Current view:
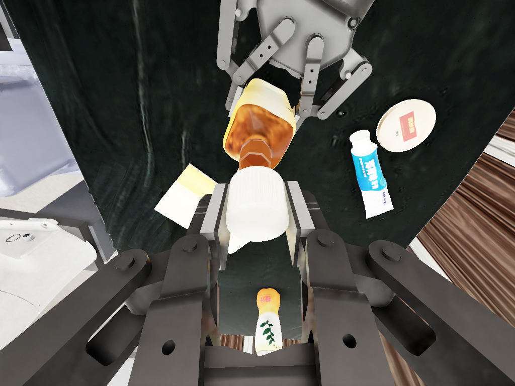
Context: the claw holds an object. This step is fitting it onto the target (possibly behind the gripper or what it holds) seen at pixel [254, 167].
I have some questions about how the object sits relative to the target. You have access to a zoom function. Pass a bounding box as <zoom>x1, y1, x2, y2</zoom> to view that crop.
<zoom>190, 110, 330, 250</zoom>
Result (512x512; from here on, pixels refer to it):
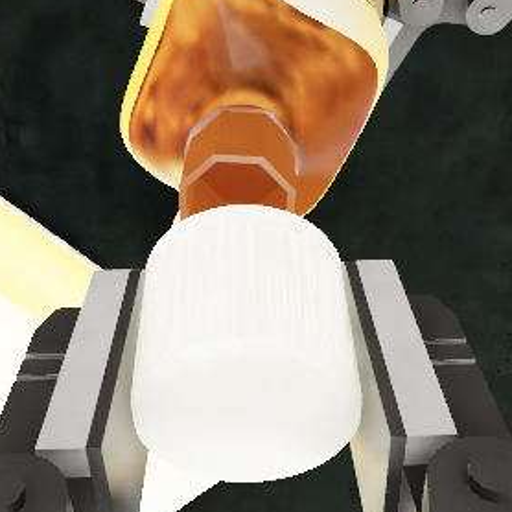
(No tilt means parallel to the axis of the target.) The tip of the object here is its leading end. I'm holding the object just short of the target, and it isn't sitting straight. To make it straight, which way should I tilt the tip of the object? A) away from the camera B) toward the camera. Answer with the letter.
A
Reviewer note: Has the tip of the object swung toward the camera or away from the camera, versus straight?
The tip has swung 9° toward the camera.
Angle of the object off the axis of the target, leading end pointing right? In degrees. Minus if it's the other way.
-4
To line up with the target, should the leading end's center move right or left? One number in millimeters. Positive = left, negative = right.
+2.4
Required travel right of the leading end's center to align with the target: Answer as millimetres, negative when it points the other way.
-2.4
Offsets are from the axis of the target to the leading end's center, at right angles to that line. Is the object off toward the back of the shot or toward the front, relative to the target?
Toward the front
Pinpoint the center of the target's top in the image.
[236, 209]
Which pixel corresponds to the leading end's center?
[243, 283]
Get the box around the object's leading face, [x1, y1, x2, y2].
[144, 204, 342, 349]
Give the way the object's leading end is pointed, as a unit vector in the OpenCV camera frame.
[-0.02, -0.70, 0.71]
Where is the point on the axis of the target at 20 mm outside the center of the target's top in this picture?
[230, 265]
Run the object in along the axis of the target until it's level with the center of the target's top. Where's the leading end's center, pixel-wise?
[252, 182]
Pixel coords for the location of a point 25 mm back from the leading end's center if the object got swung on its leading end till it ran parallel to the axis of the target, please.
[234, 397]
